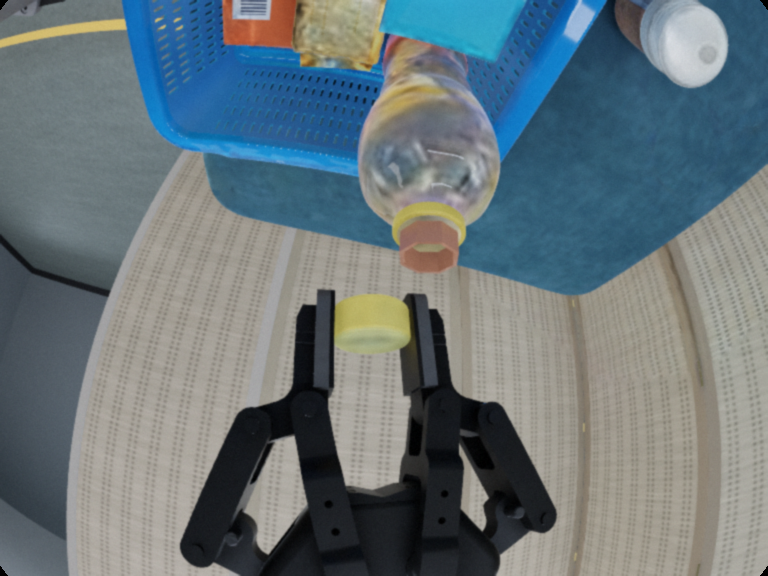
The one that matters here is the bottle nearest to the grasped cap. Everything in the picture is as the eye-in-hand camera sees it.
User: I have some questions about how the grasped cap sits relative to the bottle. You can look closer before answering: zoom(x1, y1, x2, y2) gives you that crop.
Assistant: zoom(290, 120, 590, 420)
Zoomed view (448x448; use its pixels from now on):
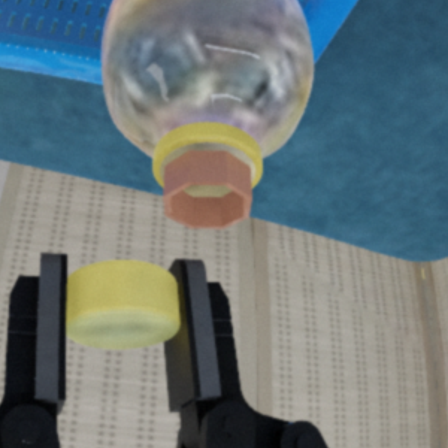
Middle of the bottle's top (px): [207, 207]
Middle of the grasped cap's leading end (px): [120, 283]
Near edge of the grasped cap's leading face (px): [117, 257]
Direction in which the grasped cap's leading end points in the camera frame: [-0.04, -0.88, 0.48]
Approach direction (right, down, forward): [0.08, -0.89, 0.46]
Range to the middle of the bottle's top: 12.6 cm
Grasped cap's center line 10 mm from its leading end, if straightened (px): [116, 319]
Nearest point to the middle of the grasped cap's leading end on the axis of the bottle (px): [206, 271]
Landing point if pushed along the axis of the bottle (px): [126, 223]
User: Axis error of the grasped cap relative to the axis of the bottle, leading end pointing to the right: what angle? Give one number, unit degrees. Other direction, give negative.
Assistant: -7
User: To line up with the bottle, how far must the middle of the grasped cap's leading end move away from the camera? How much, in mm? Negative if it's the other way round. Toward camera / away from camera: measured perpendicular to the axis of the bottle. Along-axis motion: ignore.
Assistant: -10.7
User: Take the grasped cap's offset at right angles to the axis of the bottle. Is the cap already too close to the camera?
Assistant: No
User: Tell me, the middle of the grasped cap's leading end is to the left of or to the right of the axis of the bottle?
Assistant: Left
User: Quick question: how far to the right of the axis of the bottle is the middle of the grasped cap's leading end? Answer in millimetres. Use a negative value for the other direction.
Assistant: -21.4
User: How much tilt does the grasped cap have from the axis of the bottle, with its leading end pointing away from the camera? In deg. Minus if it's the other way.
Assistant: +1
